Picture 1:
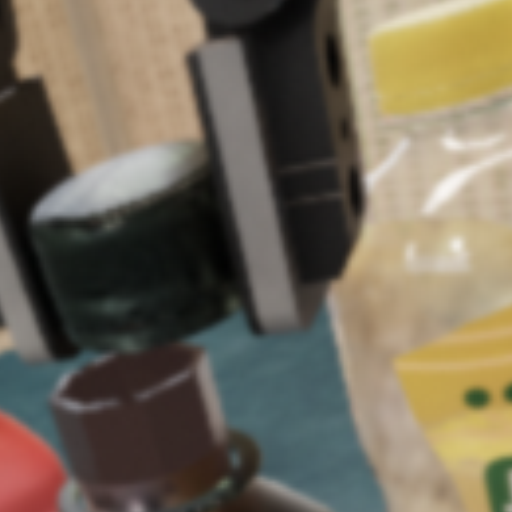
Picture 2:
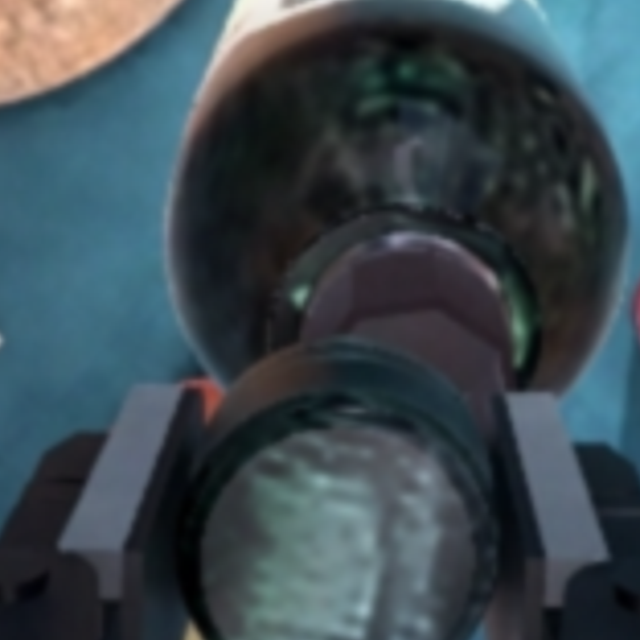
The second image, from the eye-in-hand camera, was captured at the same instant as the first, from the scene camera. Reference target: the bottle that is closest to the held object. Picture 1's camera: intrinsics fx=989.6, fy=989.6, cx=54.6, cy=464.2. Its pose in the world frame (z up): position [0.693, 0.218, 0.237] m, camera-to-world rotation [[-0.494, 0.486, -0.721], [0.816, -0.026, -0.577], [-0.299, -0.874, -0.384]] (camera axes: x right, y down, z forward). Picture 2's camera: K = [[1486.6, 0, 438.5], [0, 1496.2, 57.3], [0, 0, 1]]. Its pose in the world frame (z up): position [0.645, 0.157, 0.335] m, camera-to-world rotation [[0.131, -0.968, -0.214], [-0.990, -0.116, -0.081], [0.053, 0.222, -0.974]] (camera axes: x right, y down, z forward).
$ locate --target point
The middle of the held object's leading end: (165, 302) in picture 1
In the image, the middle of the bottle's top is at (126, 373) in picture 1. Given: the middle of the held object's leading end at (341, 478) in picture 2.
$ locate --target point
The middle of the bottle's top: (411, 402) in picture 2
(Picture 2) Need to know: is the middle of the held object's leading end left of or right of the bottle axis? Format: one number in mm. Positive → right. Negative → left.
-7
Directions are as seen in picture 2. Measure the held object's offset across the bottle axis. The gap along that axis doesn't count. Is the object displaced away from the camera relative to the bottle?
Yes
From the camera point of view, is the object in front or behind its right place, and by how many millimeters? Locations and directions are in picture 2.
Behind, 4 mm
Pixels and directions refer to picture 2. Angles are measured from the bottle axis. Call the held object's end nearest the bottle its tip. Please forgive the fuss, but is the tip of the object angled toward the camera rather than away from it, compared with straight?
No
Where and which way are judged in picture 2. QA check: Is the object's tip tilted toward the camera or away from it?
The tip is tilted 7.0° away from the camera.
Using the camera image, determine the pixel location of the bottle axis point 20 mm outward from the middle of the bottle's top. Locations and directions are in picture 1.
(86, 242)
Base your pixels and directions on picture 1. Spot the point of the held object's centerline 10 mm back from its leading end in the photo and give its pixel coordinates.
(144, 237)
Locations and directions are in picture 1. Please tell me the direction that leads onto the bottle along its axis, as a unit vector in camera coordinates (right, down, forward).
[0.30, 0.87, 0.38]
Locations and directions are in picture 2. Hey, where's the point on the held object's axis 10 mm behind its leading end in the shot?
(340, 519)
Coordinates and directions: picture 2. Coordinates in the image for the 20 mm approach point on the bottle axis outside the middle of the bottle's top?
(418, 499)
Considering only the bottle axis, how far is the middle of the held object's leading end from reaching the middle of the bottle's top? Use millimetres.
8 mm
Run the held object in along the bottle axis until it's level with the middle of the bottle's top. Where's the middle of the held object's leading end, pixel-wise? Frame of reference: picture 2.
(342, 438)
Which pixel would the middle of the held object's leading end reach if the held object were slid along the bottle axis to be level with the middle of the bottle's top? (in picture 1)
(180, 355)
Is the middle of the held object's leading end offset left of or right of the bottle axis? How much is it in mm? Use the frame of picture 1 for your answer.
8 mm right
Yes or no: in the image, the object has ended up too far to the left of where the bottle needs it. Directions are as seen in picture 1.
No
